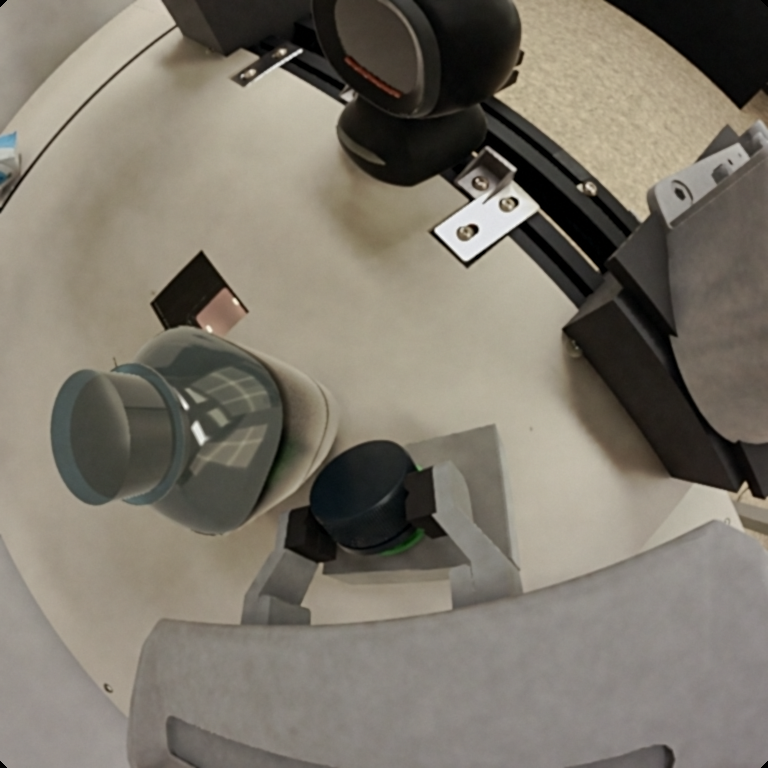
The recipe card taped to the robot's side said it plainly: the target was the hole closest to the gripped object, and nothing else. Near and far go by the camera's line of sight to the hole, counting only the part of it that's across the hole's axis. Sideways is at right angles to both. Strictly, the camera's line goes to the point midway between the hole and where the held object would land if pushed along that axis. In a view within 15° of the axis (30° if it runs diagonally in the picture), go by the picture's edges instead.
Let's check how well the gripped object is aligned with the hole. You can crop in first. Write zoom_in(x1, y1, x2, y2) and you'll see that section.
zoom_in(310, 410, 540, 640)
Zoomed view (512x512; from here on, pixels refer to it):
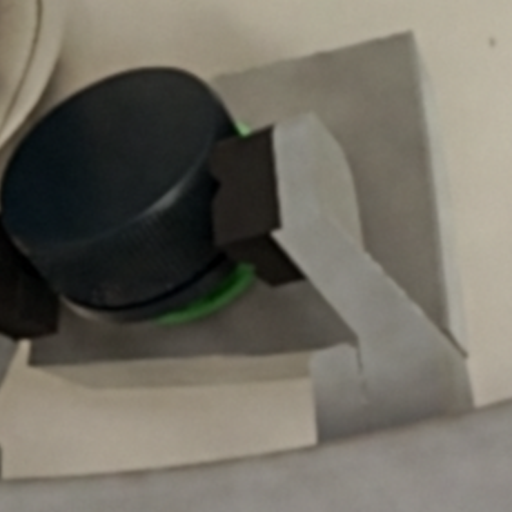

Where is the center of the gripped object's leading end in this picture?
(156, 224)

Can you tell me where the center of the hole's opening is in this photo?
(175, 214)

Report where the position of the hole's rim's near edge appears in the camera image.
(249, 270)

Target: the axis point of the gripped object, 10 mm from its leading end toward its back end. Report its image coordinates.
(128, 185)

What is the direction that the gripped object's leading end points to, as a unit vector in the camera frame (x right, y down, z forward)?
[0.43, 0.80, 0.41]

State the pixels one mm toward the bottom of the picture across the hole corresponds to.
4.8

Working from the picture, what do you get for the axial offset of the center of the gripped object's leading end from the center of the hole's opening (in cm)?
3.00 cm

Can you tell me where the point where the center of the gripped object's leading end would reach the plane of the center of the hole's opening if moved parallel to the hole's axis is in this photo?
(226, 276)

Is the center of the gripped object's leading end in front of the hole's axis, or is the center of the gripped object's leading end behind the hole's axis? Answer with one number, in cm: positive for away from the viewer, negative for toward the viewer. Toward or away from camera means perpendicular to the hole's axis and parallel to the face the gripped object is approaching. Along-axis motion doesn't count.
-1.83

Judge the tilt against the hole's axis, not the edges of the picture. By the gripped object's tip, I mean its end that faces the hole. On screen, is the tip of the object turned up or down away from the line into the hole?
down

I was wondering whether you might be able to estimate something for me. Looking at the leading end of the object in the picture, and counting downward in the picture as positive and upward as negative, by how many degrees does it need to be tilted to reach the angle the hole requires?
-12°

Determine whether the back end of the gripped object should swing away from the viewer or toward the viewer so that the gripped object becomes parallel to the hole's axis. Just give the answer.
Toward
